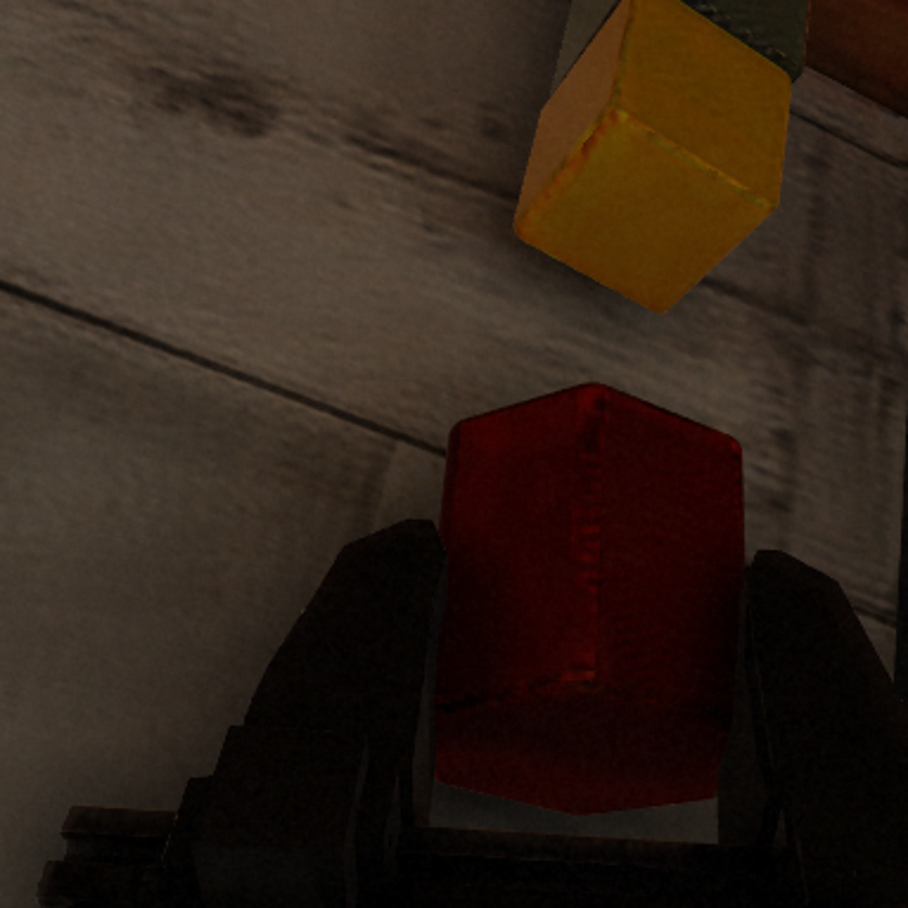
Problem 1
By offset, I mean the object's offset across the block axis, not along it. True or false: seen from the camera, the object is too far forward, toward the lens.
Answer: False
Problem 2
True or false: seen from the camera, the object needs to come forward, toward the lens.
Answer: True
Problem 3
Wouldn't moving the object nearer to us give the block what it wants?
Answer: Yes
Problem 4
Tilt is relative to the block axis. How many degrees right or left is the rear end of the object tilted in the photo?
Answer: 6° right.
